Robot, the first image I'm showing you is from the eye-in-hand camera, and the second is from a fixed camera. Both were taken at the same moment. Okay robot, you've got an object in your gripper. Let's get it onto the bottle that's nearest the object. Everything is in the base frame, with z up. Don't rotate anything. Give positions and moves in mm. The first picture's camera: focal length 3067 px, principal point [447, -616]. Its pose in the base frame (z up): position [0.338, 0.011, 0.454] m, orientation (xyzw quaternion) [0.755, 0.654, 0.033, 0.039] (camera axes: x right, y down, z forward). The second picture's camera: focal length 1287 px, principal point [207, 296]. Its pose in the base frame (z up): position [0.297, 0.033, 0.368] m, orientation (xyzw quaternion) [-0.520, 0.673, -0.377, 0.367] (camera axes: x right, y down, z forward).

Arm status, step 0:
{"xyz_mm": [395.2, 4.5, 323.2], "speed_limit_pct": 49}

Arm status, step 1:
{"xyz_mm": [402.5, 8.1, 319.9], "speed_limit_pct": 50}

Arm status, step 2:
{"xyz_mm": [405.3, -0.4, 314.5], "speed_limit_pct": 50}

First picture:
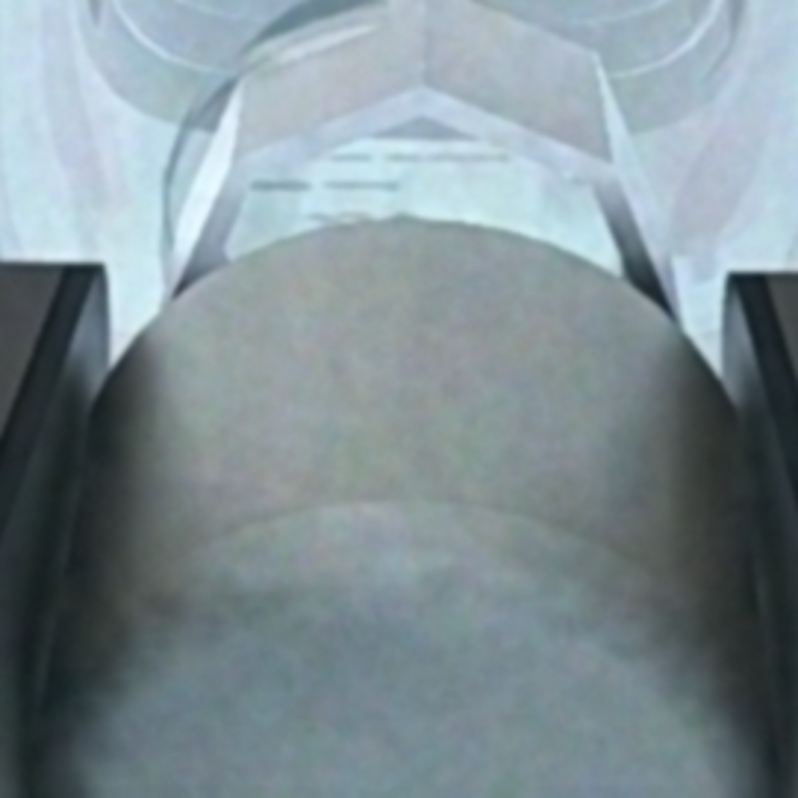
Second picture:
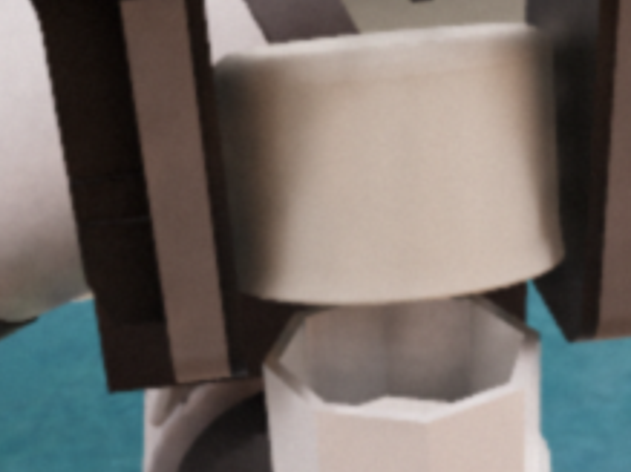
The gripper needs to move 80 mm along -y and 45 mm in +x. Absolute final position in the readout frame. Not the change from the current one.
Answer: [450.3, -80.4, 314.5]
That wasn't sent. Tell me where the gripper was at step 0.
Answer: [395.2, 4.5, 323.2]
